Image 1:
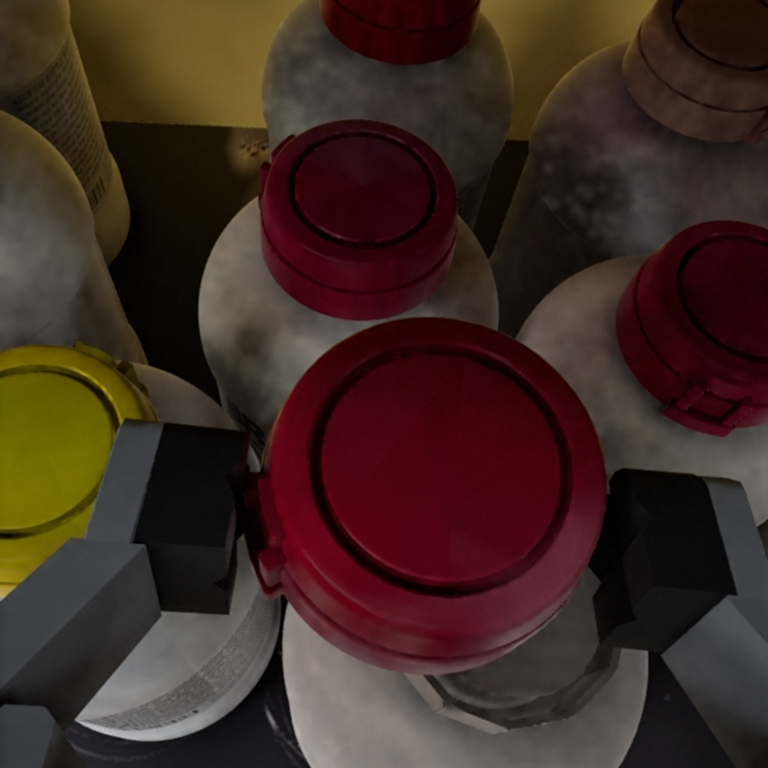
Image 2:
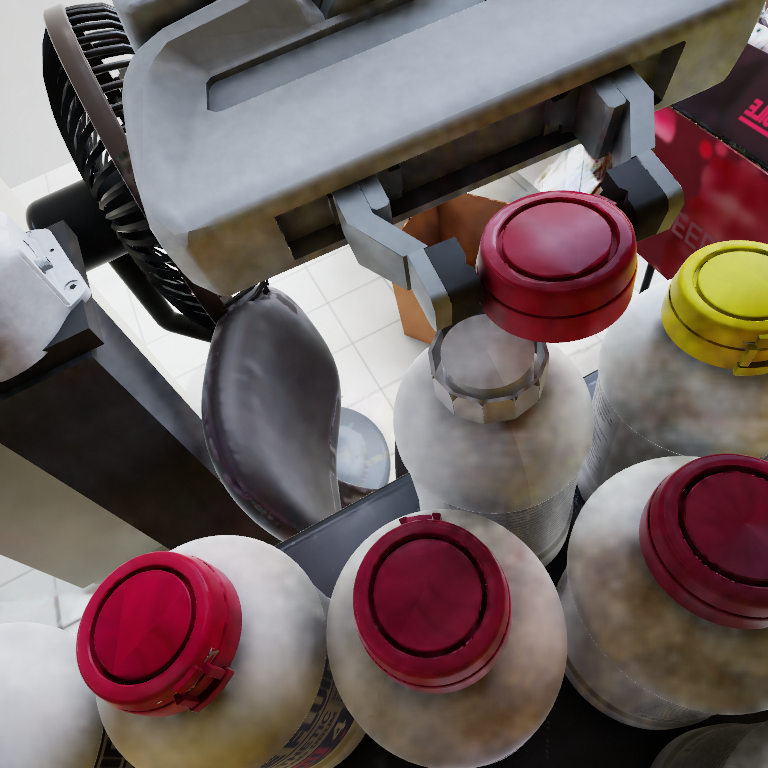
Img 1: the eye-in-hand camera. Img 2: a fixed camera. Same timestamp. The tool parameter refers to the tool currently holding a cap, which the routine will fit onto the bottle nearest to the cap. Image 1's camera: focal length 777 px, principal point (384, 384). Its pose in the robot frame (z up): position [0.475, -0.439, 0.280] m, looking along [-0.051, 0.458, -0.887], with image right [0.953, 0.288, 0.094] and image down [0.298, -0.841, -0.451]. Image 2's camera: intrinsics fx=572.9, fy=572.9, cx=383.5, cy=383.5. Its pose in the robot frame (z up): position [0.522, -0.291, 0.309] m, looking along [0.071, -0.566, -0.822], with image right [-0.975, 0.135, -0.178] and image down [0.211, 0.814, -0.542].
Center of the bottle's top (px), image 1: (513, 596)
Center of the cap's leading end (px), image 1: (413, 508)
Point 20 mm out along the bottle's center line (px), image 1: (547, 567)
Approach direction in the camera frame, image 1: [-0.09, 0.45, 0.89]
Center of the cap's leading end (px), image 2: (554, 281)
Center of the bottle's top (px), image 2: (486, 349)
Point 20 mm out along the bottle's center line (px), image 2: (484, 311)
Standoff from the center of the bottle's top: 26.4 mm
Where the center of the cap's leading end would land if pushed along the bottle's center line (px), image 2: (549, 336)
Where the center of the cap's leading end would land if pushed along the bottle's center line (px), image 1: (393, 556)

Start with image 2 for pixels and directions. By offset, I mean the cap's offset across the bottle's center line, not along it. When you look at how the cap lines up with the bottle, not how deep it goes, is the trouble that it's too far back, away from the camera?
Yes
